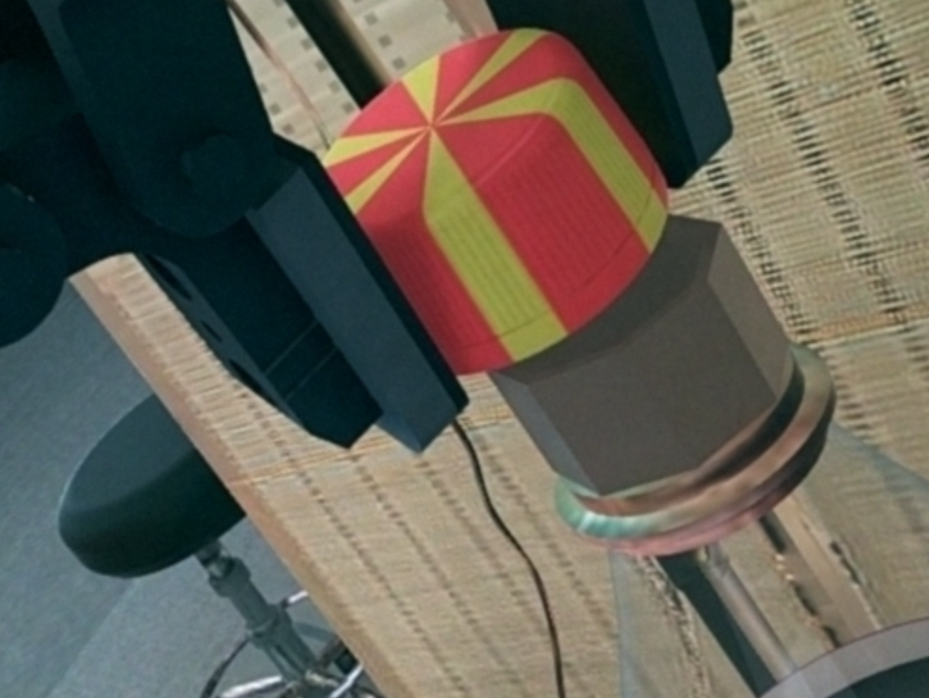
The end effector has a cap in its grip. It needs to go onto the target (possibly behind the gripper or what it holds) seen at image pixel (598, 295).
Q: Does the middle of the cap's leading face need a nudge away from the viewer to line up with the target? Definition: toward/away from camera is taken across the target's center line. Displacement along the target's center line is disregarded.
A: No

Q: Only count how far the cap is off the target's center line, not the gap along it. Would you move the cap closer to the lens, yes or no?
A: Yes

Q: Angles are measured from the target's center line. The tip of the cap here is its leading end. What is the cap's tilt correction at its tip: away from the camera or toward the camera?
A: The tip needs 11° toward the camera.

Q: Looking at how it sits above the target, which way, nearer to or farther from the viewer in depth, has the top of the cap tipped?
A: Toward the viewer

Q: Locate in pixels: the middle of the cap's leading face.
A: (520, 261)

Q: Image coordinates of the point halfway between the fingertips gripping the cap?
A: (493, 225)

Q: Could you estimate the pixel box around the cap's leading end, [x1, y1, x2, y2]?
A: [385, 150, 669, 378]

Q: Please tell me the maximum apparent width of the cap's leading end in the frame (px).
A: 323 px

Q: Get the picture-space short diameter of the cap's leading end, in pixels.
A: 167 px

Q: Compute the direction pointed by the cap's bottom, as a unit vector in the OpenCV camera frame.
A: [0.57, 0.62, 0.54]

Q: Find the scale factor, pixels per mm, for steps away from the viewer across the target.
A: 4.2

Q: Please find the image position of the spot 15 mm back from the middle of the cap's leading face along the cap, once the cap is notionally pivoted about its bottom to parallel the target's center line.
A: (442, 140)

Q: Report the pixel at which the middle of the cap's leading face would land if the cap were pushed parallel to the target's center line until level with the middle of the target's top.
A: (545, 300)
